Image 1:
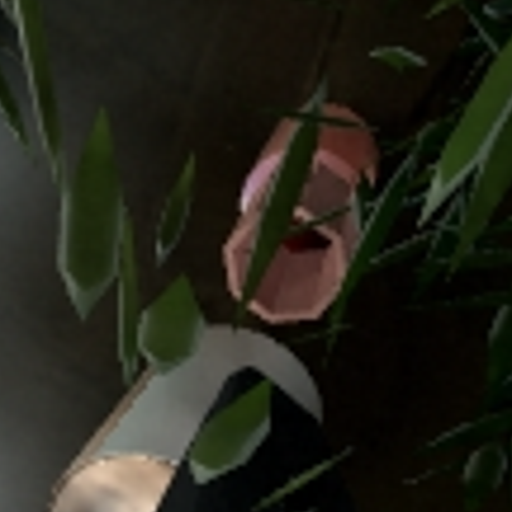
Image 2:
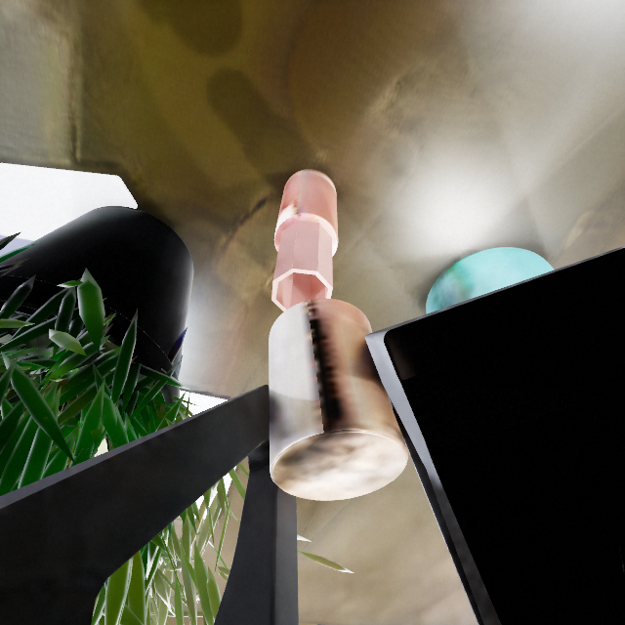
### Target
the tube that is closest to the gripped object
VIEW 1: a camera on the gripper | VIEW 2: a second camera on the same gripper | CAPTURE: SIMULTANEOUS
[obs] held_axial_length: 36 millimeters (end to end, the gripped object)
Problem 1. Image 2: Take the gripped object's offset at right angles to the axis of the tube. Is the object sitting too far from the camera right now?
No

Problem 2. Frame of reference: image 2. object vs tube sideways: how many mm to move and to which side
5.9 mm, left

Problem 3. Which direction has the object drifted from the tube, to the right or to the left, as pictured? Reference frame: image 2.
It has drifted to the right.

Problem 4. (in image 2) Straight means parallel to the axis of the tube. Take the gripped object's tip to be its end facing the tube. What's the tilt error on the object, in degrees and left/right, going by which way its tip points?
7° left

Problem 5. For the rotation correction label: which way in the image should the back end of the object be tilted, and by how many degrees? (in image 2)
Left, 7°

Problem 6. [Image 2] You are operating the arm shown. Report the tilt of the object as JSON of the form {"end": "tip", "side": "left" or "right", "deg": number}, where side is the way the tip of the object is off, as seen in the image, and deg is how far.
{"end": "tip", "side": "left", "deg": 7}
